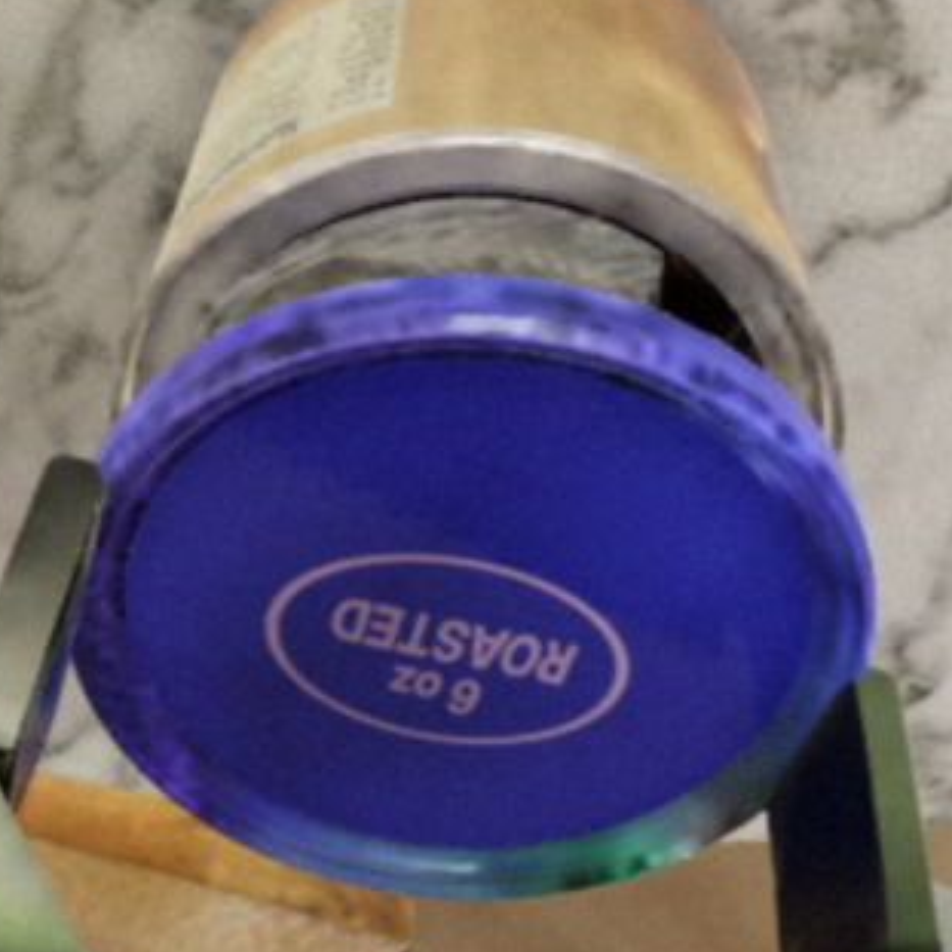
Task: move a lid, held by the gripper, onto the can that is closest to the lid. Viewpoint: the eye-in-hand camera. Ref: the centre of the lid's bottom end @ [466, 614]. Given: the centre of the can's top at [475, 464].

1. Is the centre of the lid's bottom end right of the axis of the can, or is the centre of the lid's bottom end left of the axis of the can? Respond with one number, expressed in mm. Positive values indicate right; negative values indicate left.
-0.3
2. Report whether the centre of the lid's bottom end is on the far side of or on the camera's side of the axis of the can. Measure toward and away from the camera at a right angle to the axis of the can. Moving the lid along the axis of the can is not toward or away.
Far side
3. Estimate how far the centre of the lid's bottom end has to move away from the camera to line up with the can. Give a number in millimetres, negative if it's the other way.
-4.3
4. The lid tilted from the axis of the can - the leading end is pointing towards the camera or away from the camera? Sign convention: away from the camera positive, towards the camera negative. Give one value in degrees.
3
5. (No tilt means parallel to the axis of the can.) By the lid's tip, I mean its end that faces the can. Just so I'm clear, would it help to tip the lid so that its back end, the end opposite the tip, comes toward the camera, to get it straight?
No
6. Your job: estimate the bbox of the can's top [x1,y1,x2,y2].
[111, 141, 841, 705]
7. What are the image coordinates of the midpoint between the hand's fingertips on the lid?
[471, 556]
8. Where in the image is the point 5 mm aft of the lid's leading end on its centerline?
[464, 647]
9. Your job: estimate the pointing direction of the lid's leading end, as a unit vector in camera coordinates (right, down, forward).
[0.10, -0.51, 0.85]
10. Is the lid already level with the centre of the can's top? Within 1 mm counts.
No
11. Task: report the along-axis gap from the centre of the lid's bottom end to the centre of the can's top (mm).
19.6 mm
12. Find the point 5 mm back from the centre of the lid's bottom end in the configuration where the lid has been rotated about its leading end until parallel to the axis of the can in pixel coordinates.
[465, 648]
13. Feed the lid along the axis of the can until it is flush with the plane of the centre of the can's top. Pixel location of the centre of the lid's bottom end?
[472, 492]
